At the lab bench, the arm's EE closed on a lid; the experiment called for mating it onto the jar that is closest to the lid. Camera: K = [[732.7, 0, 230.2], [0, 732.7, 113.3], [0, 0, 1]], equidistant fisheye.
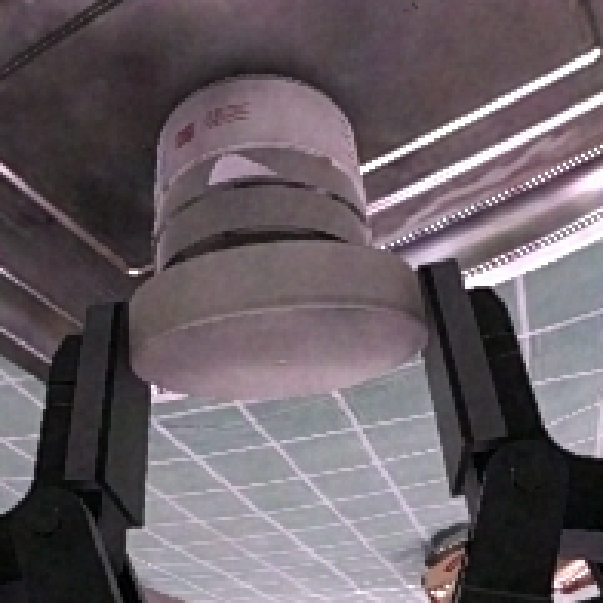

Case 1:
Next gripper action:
Tilt the lid's tail end 13 degrees toward the camera, pivoting on its leading end. Move the lid 1.8 mm left and 12.9 mm away from the camera. Then push it straight on.
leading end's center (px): (275, 304)
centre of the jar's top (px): (265, 296)
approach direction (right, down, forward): [-0.02, -0.65, 0.76]
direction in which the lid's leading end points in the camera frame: [-0.06, -0.80, 0.59]
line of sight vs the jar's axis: 55 degrees
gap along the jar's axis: 11.0 mm
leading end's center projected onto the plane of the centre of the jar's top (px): (271, 257)
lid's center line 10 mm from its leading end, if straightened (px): (278, 350)
